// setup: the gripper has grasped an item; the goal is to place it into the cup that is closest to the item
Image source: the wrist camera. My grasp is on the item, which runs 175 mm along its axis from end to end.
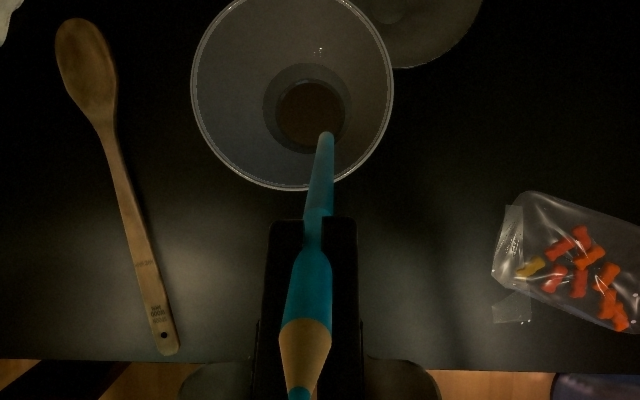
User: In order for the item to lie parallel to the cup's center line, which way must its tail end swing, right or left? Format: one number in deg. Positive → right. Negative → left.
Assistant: 0
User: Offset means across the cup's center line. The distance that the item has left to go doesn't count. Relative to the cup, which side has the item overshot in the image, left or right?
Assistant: Right
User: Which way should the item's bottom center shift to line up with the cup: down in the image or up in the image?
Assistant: up
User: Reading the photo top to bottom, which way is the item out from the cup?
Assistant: Toward the bottom
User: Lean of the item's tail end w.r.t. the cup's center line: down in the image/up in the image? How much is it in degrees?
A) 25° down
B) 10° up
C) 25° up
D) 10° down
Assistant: D
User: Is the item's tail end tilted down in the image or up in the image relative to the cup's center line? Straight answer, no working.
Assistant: down
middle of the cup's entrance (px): (291, 89)
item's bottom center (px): (326, 138)
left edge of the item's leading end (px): (318, 138)
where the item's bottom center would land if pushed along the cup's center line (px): (326, 138)
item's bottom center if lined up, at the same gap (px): (290, 88)
